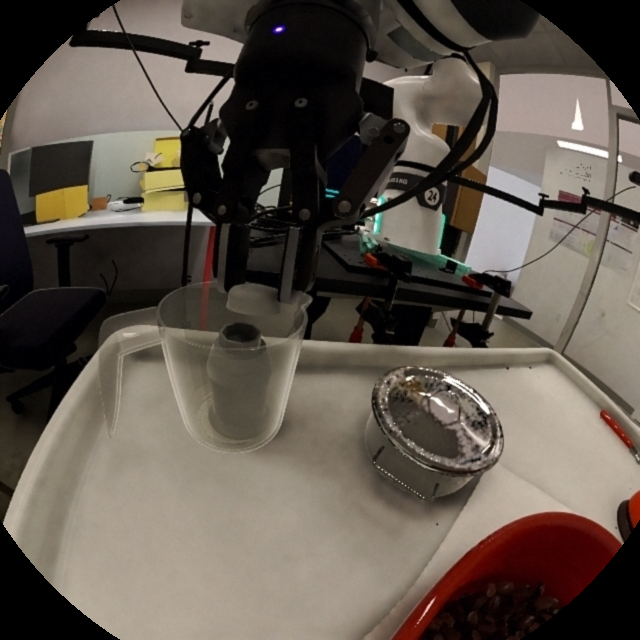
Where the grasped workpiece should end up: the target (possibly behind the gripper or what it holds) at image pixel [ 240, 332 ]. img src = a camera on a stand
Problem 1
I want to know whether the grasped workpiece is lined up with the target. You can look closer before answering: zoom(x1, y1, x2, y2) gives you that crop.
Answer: zoom(190, 260, 310, 380)
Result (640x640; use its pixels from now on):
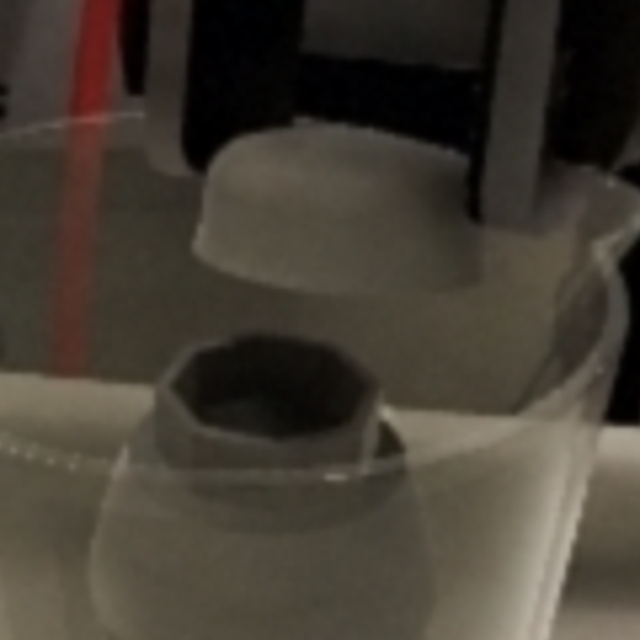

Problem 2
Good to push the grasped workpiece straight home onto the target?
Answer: Not yet. Tilt the grasped workpiece's top 11 degrees closer to the camera, pivoting on its lower end. Move the grasped workpiece 6.5 mm left and 1.6 mm closer to the camera. Then slide it straight on.

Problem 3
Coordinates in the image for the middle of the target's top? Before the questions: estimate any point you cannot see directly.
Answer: (269, 385)

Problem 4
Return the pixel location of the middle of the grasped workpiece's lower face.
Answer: (341, 254)

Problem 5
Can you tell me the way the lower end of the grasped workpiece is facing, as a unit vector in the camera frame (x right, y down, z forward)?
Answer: [-0.15, 0.95, 0.26]

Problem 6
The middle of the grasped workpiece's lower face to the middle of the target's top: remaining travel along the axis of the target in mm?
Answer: 14.7 mm

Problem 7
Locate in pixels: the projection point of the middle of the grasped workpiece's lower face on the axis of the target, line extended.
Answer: (276, 256)

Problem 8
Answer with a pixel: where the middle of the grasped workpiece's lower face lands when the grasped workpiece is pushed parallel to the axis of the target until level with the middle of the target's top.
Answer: (332, 382)
